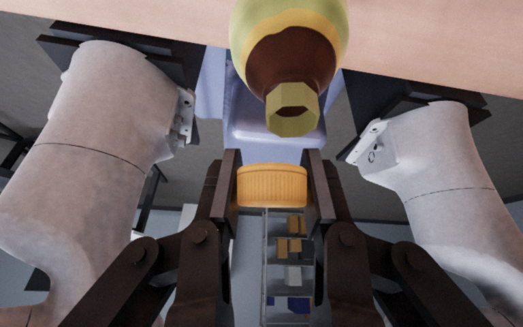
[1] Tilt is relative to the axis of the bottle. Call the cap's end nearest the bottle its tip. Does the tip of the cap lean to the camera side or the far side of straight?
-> It leans to the camera side, by 13°.
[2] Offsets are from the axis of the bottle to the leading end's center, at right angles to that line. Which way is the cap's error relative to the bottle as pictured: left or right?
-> Left
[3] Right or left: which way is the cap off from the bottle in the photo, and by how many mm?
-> Left, 10 mm
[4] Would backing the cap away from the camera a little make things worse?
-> Yes
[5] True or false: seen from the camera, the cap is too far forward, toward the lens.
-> False
